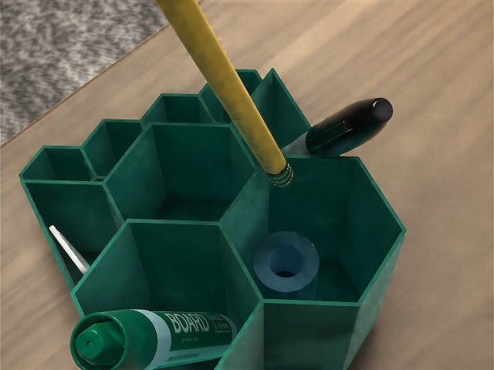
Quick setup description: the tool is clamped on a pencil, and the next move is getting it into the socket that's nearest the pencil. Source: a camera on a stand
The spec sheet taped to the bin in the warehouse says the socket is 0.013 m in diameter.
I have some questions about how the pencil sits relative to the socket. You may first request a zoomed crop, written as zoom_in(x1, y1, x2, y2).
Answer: zoom_in(170, 120, 400, 350)
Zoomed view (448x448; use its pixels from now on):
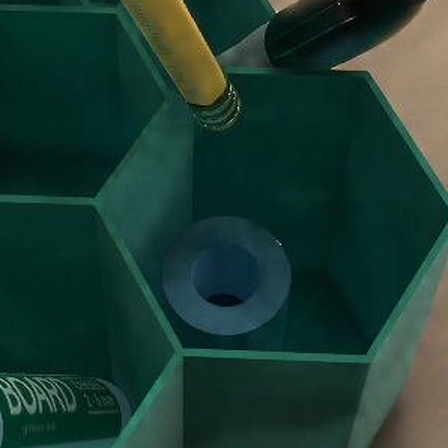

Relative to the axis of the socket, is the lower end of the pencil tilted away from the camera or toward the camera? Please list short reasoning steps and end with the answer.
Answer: Lower end at (220, 113)
30 mm back along its center line: (182, 50)
If it were straight, that would be at (224, 20)
The difference has a component of 28.7 px toward the camera
At about 5.81 px/mm, that's 28.7 / 5.81 = 4.9 mm
Its tail end leans asin(4.9 / 30) = 9° that way, so its lower end points away from the camera
Answer: Away

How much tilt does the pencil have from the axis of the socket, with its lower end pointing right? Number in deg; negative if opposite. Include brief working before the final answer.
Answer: Lower end at (220, 113)
30 mm back along its center line: (182, 50)
If it were straight, that would be at (224, 20)
The difference has a component of 40.1 px left
At about 6.71 px/mm, that's 40.1 / 6.71 = 6.0 mm
Its tail end leans asin(6.0 / 30) = 12° that way, so its lower end points right
Answer: 12

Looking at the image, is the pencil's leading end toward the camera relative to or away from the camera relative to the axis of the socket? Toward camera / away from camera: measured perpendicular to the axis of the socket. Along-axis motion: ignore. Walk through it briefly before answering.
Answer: Lower end at (220, 113), socket at (225, 274)
Gap along the axis ≈ 53.1 mm
Pushed straight in, it lands at (215, 242)
Its miss has a component of 31.7 px away from the camera
Scale that way ≈ 4.86 px/mm
Offset = 31.7 / 4.86 = 6.5 mm
Answer: Away

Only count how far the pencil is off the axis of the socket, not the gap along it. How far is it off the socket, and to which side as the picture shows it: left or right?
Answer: 2.3 mm to the left

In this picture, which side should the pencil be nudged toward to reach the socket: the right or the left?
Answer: It should be nudged toward the right.
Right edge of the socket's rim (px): (260, 276)
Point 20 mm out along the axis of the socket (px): (228, 231)
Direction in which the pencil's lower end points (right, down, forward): [0.22, 0.31, 0.93]
